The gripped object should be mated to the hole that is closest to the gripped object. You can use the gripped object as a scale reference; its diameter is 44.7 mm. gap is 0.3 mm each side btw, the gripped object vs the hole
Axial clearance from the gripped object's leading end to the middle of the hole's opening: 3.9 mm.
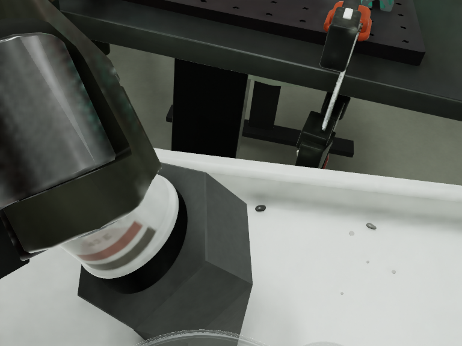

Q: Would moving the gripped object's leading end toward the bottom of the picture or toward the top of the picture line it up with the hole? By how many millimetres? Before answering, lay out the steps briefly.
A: Leading end at [130, 225], hole at [139, 234]
Gap along the axis ≈ 3.9 mm
Pushed straight in, it lands at [137, 228]
Its miss has a component of 4.3 px toward the top of the picture
Scale that way ≈ 2.63 px/mm
Offset = 4.3 / 2.63 = 1.6 mm
So: 1.6 mm down
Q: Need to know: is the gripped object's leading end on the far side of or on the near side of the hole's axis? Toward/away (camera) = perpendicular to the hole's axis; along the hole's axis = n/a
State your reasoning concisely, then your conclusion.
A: Leading end at [130, 225], hole at [139, 234]
Gap along the axis ≈ 3.9 mm
Pushed straight in, it lands at [137, 228]
Its miss has a component of 4.7 px to the far side
Scale that way ≈ 1.76 px/mm
Offset = 4.7 / 1.76 = 2.7 mm
So: Far side
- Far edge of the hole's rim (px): [106, 218]
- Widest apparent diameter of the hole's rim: 120 px
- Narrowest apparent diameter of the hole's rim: 81 px
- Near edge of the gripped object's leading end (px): [167, 242]
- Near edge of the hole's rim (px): [178, 254]
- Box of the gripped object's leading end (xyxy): [83, 178, 180, 279]
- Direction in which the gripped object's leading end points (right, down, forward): [0.45, 0.59, 0.67]
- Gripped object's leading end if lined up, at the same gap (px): [132, 231]
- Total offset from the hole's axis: 3.1 mm
